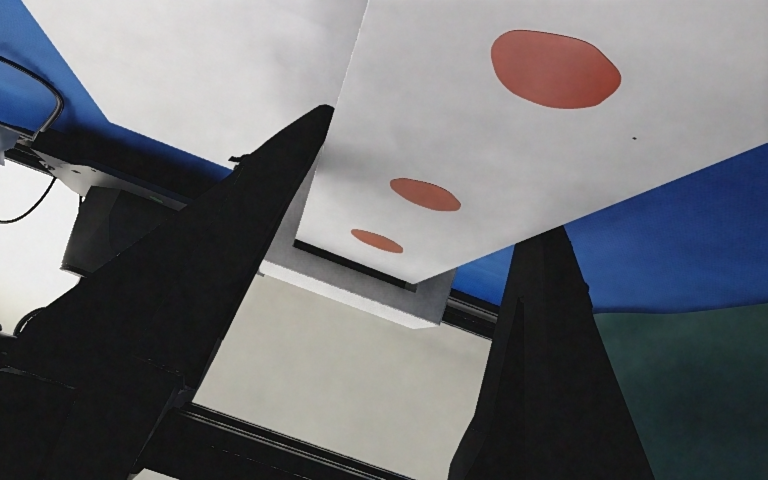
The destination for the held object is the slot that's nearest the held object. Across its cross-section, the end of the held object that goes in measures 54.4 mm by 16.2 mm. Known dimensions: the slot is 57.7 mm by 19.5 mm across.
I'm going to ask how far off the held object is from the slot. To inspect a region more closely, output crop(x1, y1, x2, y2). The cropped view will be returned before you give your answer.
crop(210, 0, 560, 350)
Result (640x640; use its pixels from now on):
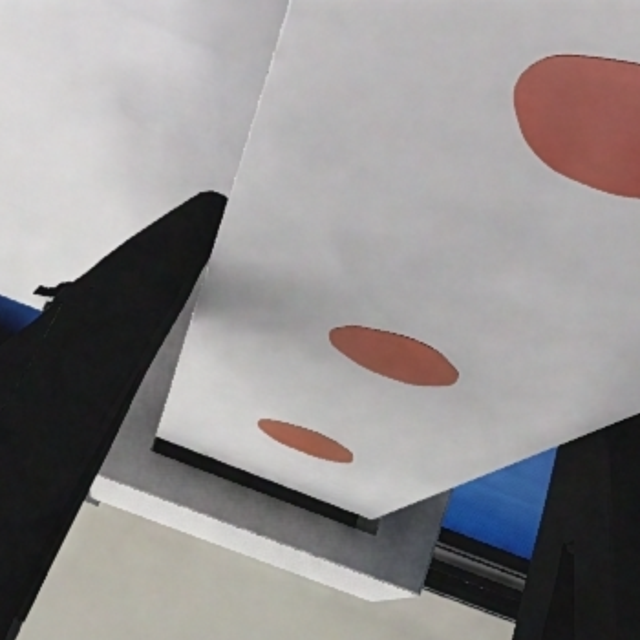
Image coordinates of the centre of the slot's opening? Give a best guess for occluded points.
(278, 456)
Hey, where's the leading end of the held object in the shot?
(276, 447)
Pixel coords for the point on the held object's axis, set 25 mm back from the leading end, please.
(296, 426)
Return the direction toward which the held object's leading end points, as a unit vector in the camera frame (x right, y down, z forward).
[-0.21, 0.18, 0.96]
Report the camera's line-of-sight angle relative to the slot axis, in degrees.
14
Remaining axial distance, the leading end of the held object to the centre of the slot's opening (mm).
Hard to tell from nearly end-on: probably 0 to 21 mm. A look from the side would help.
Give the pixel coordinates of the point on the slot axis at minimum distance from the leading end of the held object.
(281, 452)
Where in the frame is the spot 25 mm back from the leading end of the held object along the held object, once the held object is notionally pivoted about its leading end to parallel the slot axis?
(296, 426)
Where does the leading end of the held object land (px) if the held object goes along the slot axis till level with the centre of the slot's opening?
(273, 451)
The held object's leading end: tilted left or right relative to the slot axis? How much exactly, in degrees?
0°
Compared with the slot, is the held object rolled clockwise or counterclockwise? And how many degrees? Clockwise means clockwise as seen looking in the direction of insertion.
0°
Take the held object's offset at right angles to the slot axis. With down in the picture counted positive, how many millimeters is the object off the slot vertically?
-1.3 mm
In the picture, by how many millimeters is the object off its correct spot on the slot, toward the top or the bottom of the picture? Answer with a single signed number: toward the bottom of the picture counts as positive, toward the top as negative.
-1.3 mm
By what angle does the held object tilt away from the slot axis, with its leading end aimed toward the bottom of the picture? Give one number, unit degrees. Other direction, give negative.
0
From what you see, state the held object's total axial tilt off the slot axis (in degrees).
0
